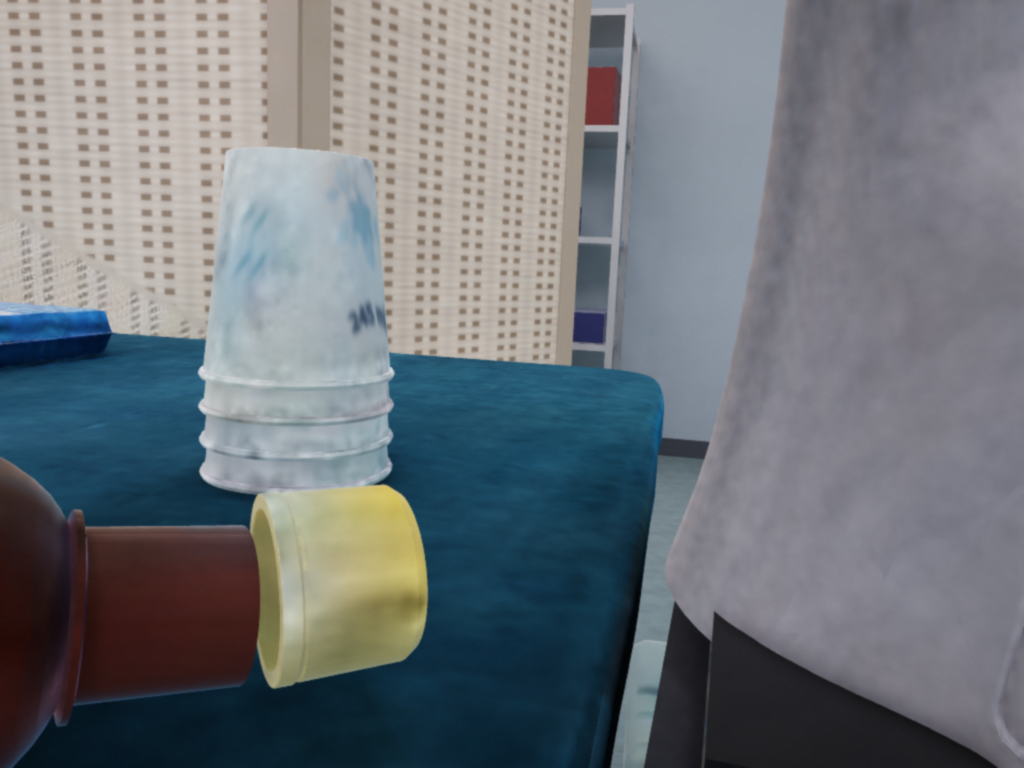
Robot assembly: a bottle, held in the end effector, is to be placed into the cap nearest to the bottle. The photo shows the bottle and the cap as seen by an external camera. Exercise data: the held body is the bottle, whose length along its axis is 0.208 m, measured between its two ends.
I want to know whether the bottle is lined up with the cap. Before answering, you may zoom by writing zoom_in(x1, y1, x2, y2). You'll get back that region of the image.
zoom_in(0, 378, 390, 768)
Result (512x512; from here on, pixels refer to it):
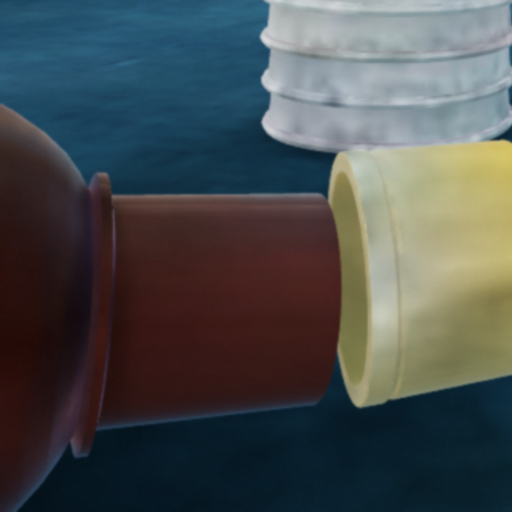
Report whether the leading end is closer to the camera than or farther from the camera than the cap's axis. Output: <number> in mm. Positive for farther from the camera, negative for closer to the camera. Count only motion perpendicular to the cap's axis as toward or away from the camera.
-0.2
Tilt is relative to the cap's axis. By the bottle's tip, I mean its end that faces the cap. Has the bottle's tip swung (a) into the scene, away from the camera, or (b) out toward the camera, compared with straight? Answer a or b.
a
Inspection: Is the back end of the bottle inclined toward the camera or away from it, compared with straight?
The back end is inclined 7.2° toward the camera.
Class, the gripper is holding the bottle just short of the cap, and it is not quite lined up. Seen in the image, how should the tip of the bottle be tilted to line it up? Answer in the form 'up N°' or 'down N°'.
up 4.5°
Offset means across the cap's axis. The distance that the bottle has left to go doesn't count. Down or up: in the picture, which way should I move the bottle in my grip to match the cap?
up
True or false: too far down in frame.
True
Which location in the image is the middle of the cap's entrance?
(347, 276)
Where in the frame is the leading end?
(315, 296)
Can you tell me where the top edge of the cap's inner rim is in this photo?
(339, 171)
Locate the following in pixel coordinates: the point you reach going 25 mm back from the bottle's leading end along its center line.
(81, 313)
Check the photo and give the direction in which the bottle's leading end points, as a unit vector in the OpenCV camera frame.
[0.84, 0.08, 0.54]
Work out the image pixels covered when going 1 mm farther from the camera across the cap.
1.3
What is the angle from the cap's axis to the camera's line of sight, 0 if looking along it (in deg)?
81.0°
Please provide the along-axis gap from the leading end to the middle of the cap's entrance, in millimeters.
4.0 mm
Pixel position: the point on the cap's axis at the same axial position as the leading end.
(313, 281)
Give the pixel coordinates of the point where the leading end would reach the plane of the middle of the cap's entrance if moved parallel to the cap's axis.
(348, 291)
